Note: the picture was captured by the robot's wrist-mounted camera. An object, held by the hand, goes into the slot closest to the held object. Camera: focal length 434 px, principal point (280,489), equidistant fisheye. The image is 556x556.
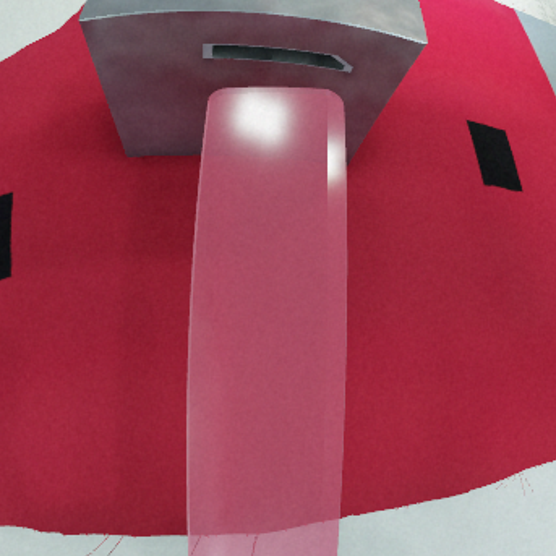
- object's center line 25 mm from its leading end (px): (273,160)

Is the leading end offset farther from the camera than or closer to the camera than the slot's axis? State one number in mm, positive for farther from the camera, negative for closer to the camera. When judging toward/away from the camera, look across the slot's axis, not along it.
-3.2

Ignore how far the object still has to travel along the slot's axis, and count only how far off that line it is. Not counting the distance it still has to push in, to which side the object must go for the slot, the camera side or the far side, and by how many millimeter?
To the far side, 3.2 mm.

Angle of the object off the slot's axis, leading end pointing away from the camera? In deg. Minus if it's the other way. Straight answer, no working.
1
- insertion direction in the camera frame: [0.03, -0.98, -0.20]
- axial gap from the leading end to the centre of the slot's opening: 18.3 mm
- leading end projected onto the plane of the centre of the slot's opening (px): (278,47)
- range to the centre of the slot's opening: 14.4 cm

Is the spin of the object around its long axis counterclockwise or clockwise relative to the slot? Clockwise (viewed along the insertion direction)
counterclockwise

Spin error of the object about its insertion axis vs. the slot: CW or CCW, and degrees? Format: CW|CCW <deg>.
CCW 8
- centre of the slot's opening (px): (279,55)
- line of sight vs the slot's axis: 44 degrees
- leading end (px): (276,90)
